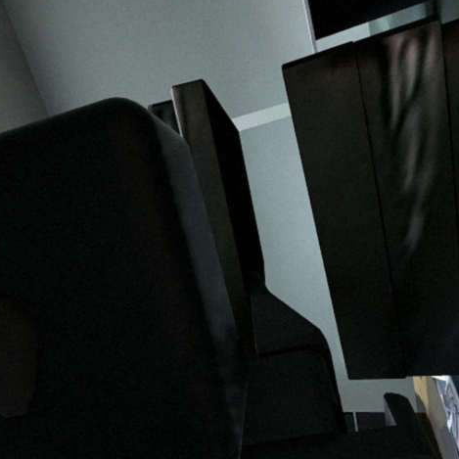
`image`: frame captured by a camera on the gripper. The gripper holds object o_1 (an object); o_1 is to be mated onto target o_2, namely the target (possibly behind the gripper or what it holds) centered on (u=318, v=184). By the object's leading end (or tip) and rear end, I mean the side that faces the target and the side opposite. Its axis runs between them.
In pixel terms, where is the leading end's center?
[249, 216]
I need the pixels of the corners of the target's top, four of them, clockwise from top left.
[279, 62], [303, 86], [331, 222], [349, 386]
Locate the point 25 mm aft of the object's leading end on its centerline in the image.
[218, 222]
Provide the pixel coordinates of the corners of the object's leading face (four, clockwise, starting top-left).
[202, 76], [238, 130], [264, 261], [274, 421]
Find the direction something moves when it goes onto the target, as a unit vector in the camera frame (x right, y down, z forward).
[0.93, -0.18, -0.32]
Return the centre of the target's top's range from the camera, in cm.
27.2 cm
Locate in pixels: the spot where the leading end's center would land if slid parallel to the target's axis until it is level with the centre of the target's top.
[321, 202]
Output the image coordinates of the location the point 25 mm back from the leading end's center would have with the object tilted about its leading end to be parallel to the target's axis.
[220, 221]
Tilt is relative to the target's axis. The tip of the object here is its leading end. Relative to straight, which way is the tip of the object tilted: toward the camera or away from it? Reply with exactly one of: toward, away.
away
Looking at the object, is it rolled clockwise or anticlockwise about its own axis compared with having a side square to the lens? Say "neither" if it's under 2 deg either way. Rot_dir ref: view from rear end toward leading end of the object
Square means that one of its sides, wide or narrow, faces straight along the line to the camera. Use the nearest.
Clockwise
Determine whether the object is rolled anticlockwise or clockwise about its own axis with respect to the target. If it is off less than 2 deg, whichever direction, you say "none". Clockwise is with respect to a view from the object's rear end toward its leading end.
Anticlockwise
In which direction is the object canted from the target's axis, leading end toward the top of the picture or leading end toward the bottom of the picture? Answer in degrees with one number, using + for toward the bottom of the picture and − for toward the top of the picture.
0.6
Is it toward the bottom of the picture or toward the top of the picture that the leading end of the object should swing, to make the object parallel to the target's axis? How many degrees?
Up, 0.6 deg
